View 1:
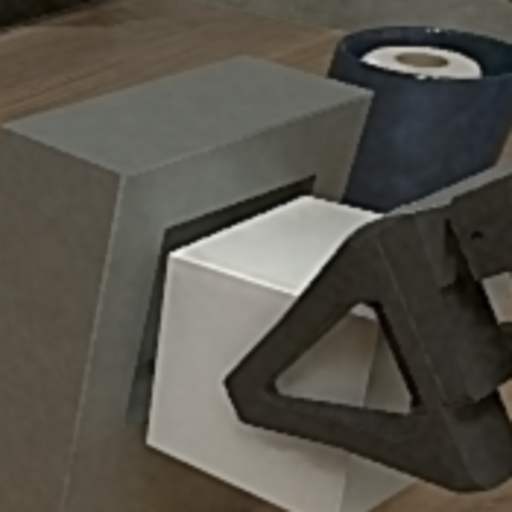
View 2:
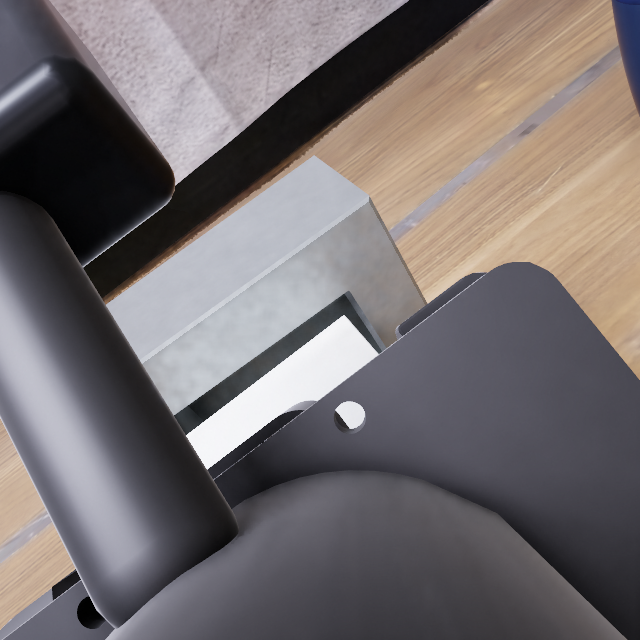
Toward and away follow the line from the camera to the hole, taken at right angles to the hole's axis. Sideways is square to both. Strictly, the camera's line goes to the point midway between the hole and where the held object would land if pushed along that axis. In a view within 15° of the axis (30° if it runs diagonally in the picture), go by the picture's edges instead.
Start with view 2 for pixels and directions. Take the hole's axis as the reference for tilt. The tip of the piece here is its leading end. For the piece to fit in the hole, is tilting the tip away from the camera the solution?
No

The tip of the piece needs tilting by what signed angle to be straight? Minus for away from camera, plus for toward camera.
+5°

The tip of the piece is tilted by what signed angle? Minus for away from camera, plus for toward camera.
-5°

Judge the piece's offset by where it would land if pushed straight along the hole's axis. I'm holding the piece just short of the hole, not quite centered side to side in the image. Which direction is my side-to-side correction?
Rightward.

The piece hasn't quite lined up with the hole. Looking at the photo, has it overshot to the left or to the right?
It has overshot to the left.

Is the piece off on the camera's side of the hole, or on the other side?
the other side

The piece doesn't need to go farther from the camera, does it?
No, it doesn't.
